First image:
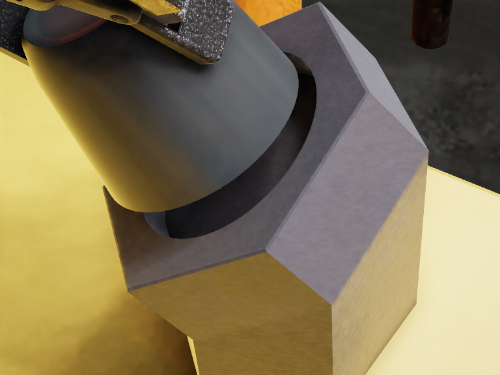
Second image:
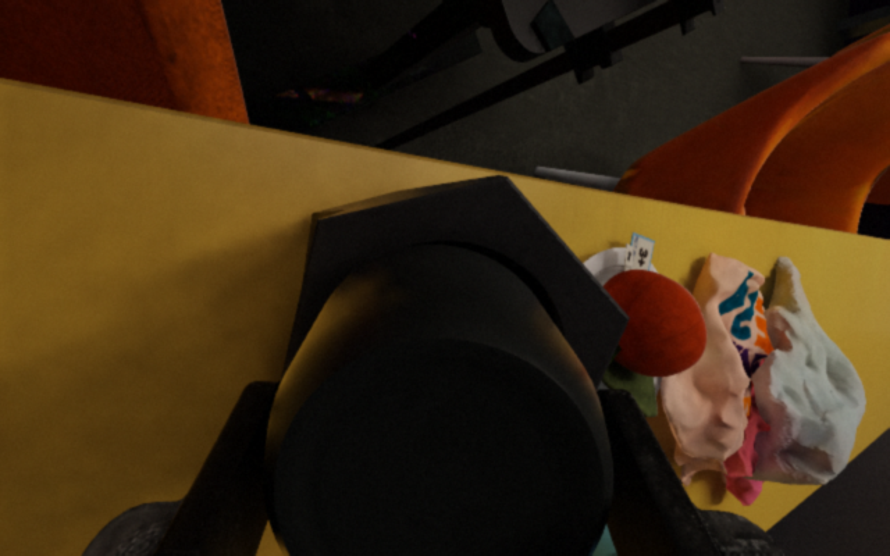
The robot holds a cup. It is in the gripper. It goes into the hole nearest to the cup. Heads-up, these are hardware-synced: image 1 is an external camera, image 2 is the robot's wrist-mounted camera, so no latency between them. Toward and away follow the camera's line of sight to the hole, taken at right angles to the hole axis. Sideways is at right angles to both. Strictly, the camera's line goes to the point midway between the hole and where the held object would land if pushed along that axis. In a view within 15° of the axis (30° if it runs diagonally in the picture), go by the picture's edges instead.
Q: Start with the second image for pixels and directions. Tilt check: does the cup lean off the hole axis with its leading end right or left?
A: Left

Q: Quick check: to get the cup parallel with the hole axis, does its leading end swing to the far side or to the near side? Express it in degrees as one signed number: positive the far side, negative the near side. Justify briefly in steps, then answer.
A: If it were straight, the cup would be seen about 27° from end-on
It's seen about 18° from end-on
Its back end leans 27 - 18 = 9° to the near side, so its leading end points to the far side
=> -9
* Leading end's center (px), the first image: (201, 129)
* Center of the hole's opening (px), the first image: (225, 142)
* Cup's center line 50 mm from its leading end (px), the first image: (122, 27)
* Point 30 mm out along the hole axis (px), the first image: (169, 94)
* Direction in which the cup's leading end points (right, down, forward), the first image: [0.52, 0.66, 0.55]
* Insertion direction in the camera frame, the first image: [0.62, 0.54, 0.57]
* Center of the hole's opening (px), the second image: (447, 353)
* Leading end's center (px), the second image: (434, 364)
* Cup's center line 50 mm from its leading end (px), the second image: (435, 438)
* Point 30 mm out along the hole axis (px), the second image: (443, 399)
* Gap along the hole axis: 8.8 mm
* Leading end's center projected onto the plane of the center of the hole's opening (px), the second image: (436, 352)
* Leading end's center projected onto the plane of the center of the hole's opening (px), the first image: (217, 143)
